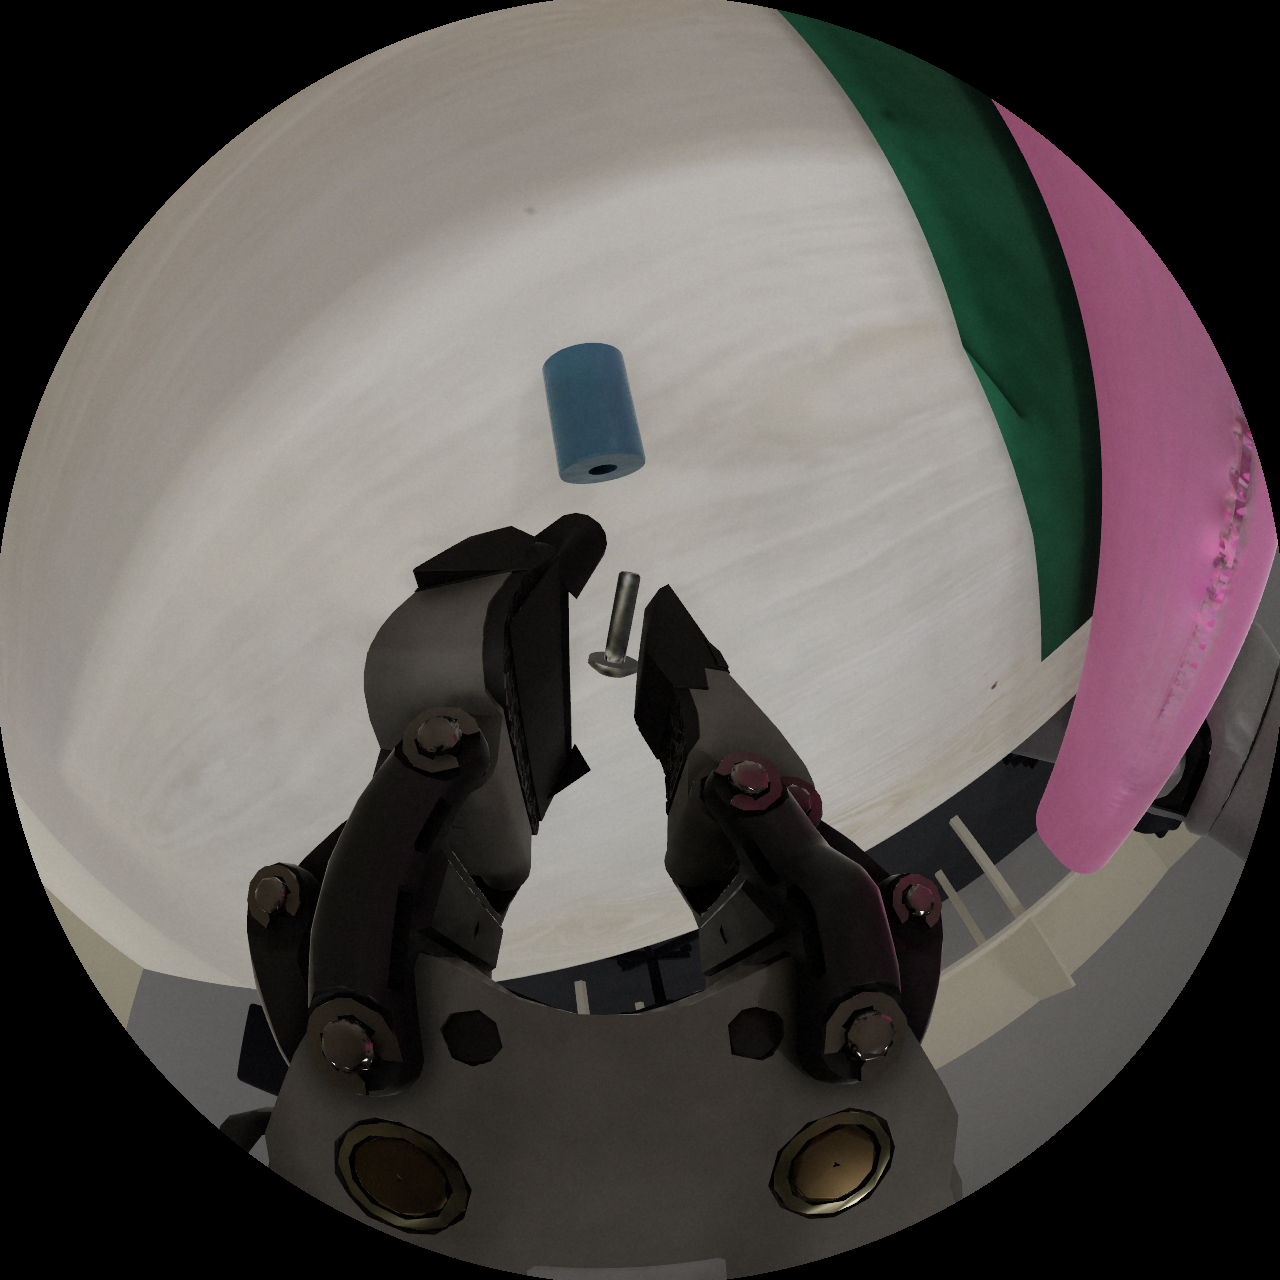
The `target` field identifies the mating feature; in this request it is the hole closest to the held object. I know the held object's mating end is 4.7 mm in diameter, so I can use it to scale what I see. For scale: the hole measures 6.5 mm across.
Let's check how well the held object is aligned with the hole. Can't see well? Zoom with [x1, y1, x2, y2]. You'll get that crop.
[470, 390, 790, 710]
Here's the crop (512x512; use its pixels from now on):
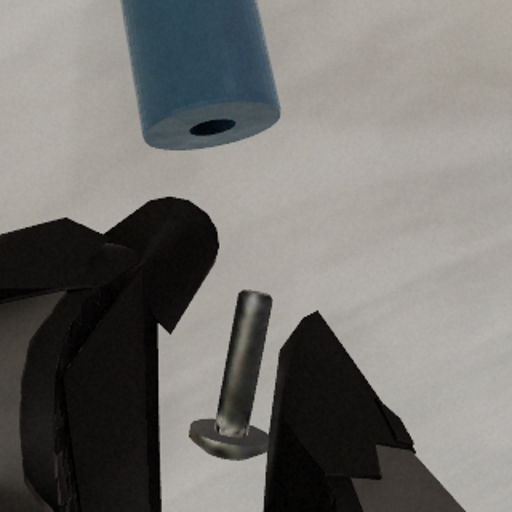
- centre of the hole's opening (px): (212, 127)
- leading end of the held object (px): (256, 292)
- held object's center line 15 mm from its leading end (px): (236, 398)
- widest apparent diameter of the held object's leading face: 36 px
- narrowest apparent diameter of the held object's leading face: 3 px
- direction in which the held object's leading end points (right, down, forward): [0.19, -0.95, -0.24]
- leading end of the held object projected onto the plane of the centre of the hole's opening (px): (224, 126)

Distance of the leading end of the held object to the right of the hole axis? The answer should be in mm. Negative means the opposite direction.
1.6

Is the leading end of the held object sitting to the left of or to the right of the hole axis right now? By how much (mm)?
1.6 mm right

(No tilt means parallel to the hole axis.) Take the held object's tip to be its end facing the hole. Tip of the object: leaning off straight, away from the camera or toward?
Toward

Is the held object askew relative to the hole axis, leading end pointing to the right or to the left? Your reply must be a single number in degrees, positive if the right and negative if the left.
21

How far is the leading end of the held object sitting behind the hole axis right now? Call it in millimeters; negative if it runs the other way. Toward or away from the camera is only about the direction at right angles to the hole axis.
0.6
